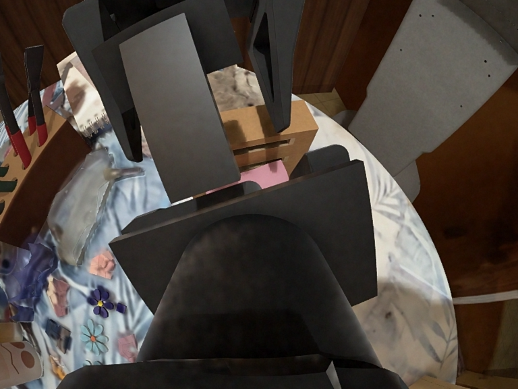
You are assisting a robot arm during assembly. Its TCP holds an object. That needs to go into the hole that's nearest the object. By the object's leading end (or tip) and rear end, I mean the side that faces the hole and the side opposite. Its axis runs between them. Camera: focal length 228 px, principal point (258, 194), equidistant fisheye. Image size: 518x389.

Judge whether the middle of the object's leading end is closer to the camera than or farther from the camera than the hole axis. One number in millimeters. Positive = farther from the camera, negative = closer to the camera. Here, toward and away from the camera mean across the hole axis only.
-1.7
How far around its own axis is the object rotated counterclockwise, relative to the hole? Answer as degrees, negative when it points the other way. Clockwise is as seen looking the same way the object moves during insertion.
14
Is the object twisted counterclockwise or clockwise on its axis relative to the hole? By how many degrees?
Counterclockwise, 14°
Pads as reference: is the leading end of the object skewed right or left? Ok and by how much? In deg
Hard to tell from this view: somewhere between 7° left and 21° right. I'd look again from closer, or from another side.
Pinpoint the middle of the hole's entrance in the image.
(243, 168)
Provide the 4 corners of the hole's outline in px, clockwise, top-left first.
(199, 176), (284, 157), (283, 161), (201, 180)
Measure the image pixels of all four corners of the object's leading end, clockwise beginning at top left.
(204, 185), (280, 159), (281, 161), (205, 186)
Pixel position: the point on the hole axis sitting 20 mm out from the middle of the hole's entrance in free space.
(249, 189)
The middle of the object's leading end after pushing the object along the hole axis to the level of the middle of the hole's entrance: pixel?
(240, 168)
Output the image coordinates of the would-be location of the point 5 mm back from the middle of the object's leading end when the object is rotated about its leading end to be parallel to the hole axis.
(243, 178)
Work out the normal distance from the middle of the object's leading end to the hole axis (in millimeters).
2.4 mm
